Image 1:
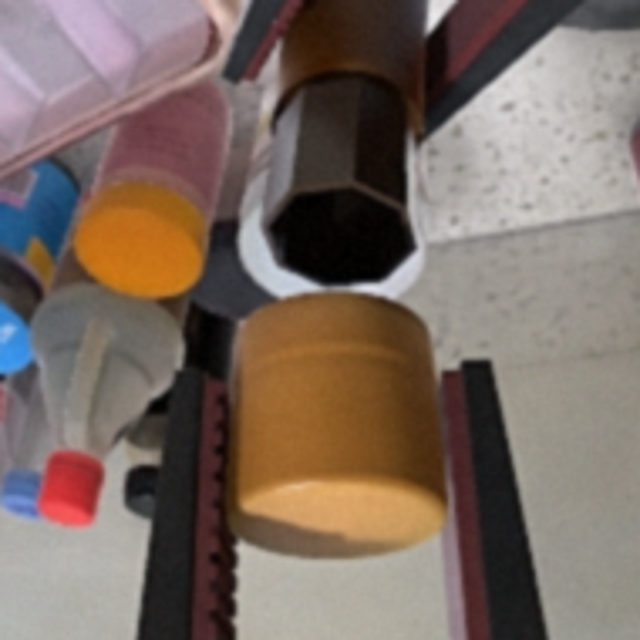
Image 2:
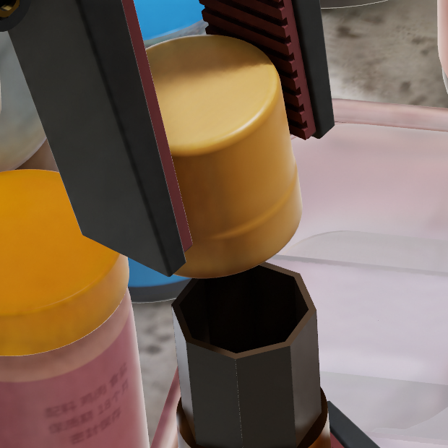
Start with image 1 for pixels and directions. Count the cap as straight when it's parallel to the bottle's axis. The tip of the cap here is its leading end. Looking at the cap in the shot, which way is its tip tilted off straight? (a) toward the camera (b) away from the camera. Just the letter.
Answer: a
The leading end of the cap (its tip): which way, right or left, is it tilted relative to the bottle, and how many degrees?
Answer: Left, 5°
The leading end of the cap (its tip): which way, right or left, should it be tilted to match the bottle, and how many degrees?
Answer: Right, 5°
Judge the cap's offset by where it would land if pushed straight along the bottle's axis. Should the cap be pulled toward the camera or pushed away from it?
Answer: pulled
